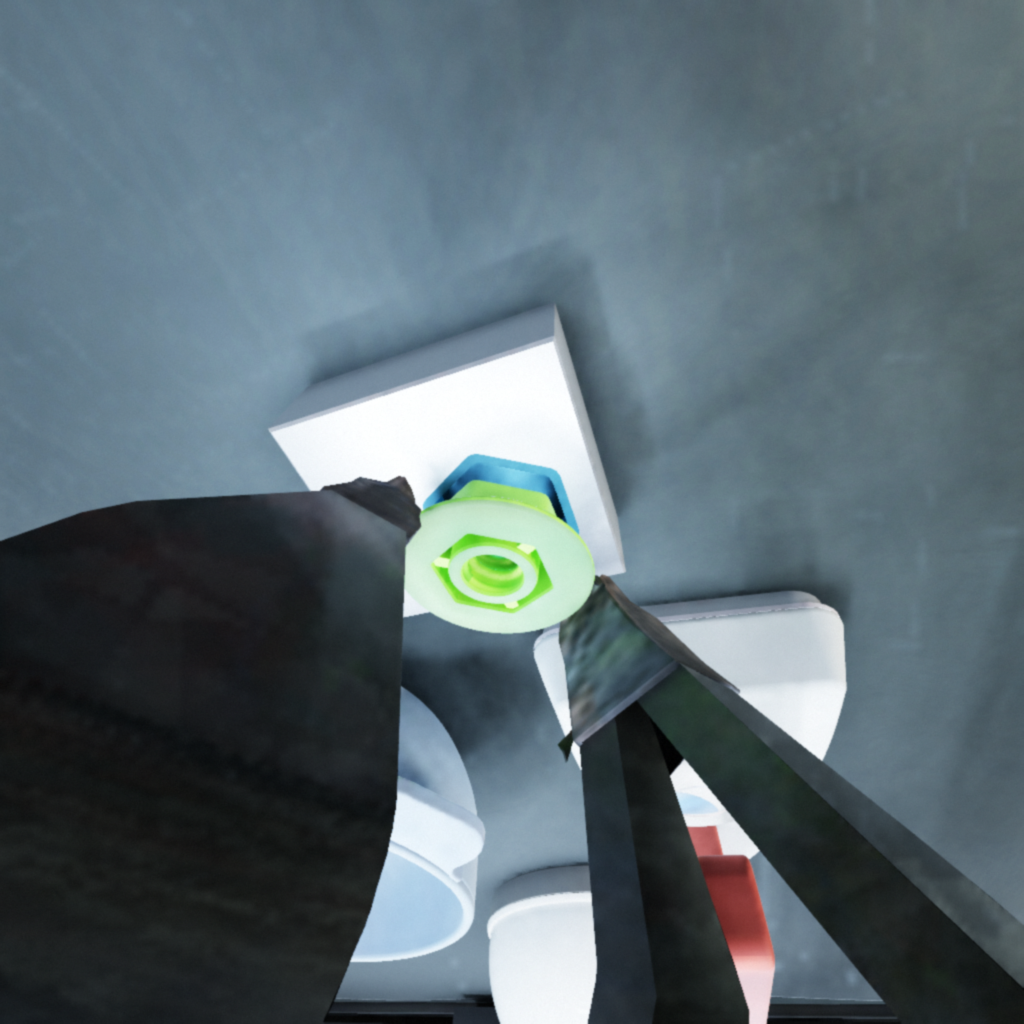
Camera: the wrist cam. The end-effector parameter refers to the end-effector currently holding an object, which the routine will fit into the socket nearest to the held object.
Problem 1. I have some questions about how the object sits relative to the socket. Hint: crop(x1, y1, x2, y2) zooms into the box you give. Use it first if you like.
crop(380, 350, 640, 610)
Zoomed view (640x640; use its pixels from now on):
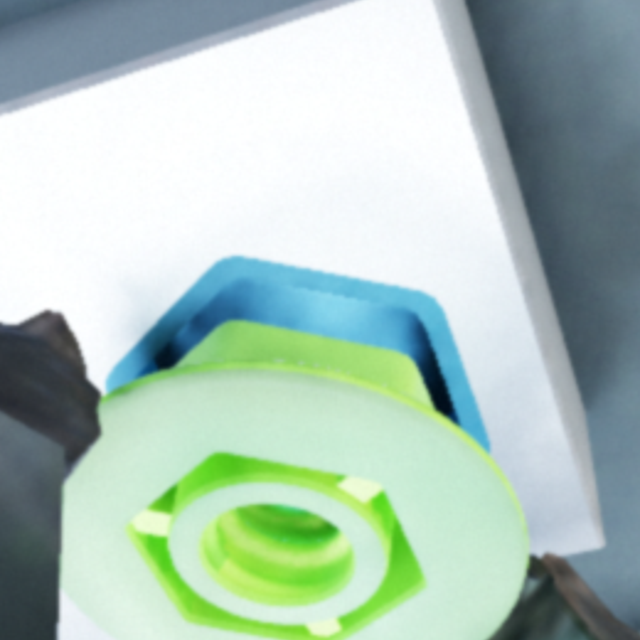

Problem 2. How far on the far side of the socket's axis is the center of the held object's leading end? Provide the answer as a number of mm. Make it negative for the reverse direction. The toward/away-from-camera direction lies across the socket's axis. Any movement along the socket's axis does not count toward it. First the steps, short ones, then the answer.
Leading end at [295, 443], socket at [299, 419]
Gap along the axis ≈ 2.9 mm
Pushed straight in, it lands at [298, 421]
Its miss has a component of 2.4 px to the far side
Scale that way ≈ 9.62 px/mm
Offset = 2.4 / 9.62 = 0.2 mm
Answer: 0.2

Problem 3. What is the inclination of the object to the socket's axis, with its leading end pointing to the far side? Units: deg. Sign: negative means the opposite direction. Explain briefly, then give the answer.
If it were straight, the object would be seen about 39° from end-on
It's seen about 46° from end-on
Its rear end leans 46 - 39 = 7° to the far side, so its leading end points to the near side
Answer: -7

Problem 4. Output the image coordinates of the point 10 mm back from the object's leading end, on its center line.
[279, 537]

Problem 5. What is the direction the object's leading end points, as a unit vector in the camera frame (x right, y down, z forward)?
[0.10, -0.68, 0.73]

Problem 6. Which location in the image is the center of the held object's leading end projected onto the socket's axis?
[296, 440]
